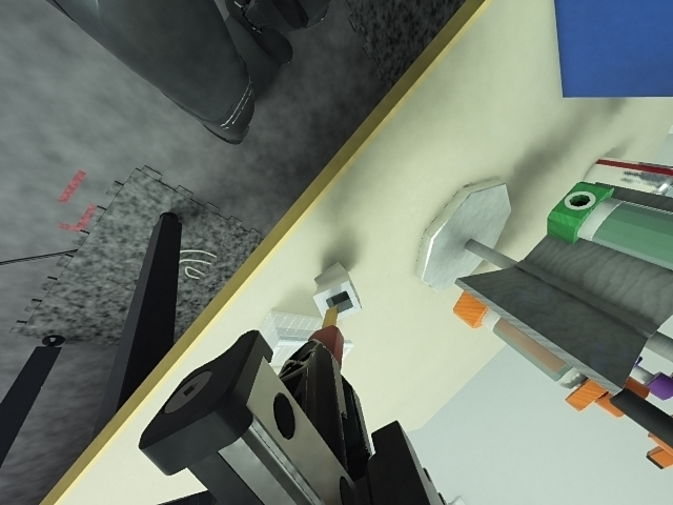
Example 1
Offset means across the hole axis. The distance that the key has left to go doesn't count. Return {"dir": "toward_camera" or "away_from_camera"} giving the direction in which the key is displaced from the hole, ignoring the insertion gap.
{"dir": "away_from_camera"}

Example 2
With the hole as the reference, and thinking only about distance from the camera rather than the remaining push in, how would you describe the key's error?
Further from the camera than the target

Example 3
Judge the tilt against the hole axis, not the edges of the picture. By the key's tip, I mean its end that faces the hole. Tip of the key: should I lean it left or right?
Left.

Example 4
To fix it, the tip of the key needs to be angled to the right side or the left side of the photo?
It needs to be angled to the left side.

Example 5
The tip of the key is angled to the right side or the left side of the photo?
It is angled to the right side.

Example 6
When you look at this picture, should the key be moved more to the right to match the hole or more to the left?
right

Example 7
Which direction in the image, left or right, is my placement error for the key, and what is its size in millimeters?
Left, 4.5 mm

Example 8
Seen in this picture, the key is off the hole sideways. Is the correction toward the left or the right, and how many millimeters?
Toward the right, 4.5 mm

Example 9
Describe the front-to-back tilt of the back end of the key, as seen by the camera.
Leaning away from the camera
